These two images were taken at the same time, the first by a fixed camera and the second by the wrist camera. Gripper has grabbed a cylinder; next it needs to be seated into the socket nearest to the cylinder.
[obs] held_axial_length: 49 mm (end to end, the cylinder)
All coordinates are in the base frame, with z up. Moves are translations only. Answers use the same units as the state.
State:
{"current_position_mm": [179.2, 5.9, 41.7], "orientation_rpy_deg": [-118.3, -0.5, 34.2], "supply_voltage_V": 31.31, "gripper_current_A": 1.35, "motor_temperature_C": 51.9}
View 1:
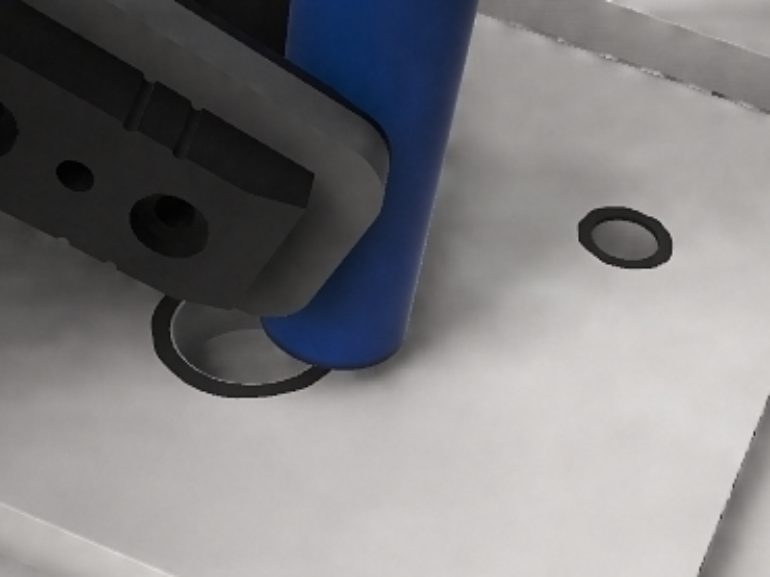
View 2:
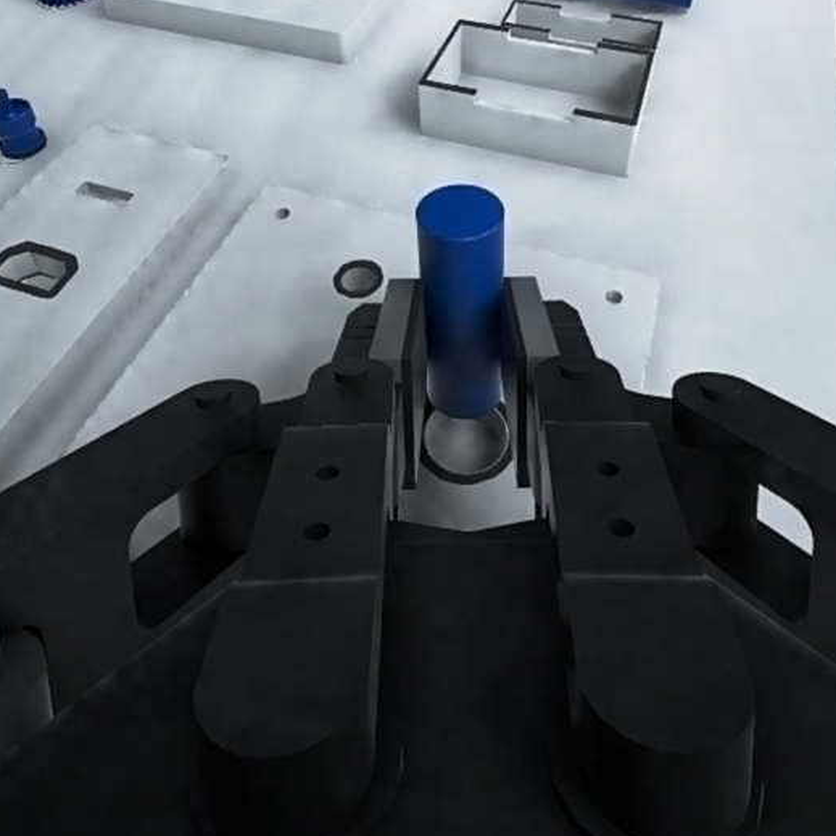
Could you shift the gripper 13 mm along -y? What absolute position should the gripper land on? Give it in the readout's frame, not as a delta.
[179.2, -7.1, 41.7]
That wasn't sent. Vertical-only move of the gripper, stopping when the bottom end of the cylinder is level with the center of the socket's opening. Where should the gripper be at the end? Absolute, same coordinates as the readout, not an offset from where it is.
[179.2, 5.9, 39.1]
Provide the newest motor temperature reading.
51.9 C
